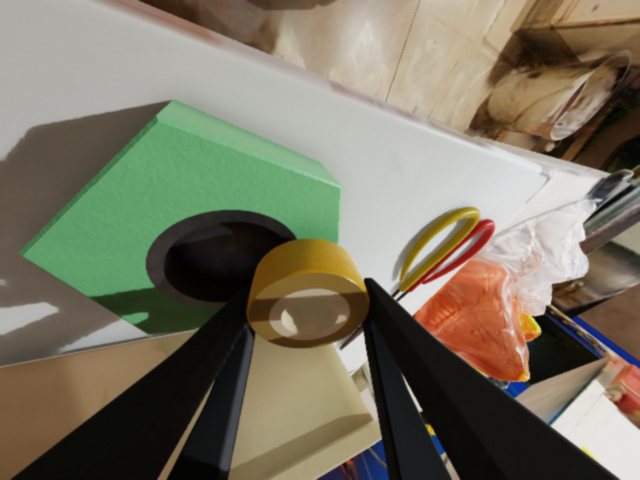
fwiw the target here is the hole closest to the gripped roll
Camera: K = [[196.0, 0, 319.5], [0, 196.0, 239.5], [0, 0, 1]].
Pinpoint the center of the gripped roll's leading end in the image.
(307, 279)

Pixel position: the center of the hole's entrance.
(235, 268)

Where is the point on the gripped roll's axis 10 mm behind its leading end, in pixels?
(308, 297)

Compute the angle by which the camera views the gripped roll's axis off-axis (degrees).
44.5

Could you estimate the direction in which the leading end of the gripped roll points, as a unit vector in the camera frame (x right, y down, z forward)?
[-0.11, -0.55, 0.83]

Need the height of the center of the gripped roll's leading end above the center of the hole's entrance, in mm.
8.7

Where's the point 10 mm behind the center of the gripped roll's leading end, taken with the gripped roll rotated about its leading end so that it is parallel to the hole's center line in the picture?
(314, 299)

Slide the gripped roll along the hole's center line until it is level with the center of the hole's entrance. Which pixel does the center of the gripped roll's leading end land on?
(301, 264)

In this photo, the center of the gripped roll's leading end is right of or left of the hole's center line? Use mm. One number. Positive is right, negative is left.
26.8

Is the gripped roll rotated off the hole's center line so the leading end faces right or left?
right

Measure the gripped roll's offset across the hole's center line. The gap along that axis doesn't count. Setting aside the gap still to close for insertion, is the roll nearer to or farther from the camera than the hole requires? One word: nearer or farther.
farther

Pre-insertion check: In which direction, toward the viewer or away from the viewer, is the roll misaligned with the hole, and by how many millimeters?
Away from the viewer, 7.9 mm

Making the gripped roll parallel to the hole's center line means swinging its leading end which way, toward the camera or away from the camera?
toward
